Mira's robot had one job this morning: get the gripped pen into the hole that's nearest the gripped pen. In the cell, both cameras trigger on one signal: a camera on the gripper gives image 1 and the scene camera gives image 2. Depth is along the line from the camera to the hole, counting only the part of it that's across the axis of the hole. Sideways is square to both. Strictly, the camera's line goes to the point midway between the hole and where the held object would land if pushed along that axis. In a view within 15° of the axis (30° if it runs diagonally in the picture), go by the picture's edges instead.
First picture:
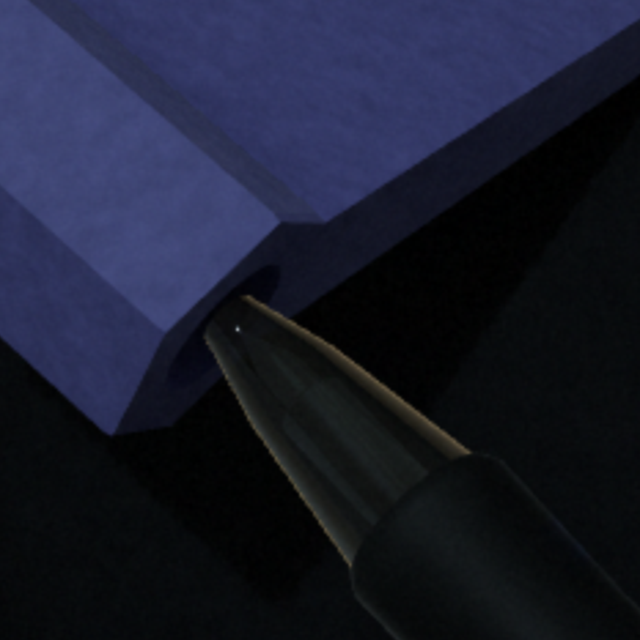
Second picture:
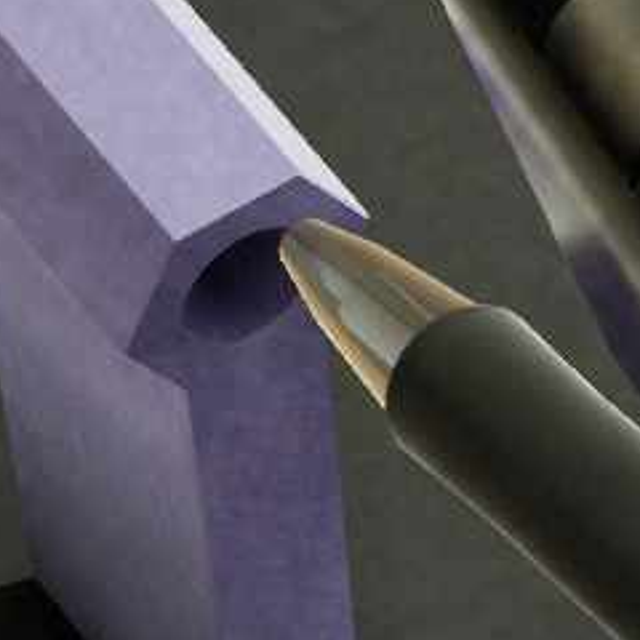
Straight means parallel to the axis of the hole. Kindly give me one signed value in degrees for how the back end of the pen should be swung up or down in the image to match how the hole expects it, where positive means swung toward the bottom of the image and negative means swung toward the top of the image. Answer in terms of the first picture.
-4°
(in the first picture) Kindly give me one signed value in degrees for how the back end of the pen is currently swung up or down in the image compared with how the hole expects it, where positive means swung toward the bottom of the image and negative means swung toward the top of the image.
+4°
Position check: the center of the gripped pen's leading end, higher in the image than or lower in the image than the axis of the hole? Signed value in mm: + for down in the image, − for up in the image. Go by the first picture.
-0.6
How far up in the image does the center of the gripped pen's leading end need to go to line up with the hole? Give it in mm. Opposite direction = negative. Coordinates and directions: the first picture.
-0.6
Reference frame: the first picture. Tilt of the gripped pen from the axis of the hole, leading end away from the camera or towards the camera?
Away
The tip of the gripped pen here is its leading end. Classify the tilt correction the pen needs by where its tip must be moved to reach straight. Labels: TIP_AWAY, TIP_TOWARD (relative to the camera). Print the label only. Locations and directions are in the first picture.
TIP_TOWARD
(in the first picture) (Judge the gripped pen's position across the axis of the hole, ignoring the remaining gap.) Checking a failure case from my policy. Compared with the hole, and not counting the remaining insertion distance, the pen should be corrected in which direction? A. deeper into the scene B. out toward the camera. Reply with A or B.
A
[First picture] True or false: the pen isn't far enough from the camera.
True
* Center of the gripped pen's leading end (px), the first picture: (228, 318)
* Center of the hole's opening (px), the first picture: (223, 328)
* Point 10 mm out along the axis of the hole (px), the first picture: (345, 436)
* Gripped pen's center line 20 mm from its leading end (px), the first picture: (457, 554)
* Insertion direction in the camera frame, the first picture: [-0.71, -0.64, 0.31]
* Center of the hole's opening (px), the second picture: (247, 286)
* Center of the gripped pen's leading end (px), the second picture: (301, 241)
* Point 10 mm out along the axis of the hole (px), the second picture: (329, 383)
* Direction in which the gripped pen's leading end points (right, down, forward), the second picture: [-0.60, -0.52, 0.60]
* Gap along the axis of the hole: 1.1 mm
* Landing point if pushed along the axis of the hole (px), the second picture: (292, 231)
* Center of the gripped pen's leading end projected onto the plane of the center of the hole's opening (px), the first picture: (215, 307)
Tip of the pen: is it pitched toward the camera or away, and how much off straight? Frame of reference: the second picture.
Away, 7°
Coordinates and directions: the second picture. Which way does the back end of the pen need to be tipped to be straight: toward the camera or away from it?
The back end needs to be tipped away from the camera.
